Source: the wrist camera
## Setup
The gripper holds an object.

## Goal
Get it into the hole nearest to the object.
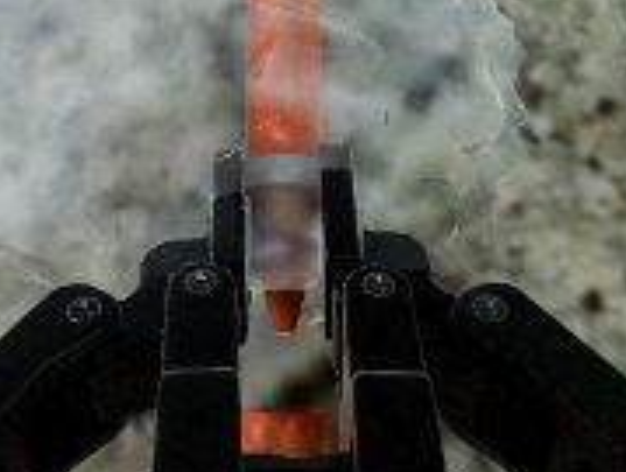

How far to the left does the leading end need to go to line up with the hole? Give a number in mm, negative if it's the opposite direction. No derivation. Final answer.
-0.2
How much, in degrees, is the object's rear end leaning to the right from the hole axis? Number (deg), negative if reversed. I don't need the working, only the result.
-1
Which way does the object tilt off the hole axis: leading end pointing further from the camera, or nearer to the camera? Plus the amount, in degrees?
nearer, 5°
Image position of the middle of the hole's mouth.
(284, 410)
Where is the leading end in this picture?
(284, 334)
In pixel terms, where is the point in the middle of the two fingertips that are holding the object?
(284, 184)
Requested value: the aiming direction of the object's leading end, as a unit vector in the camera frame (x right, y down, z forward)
[0.00, 0.94, -0.34]
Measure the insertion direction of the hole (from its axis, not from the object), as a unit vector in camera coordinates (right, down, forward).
[-0.01, 0.96, -0.27]
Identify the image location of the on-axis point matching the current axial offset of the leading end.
(285, 334)
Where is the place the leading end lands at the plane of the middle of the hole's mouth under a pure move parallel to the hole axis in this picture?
(283, 413)
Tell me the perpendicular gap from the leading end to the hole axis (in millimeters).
8.0 mm
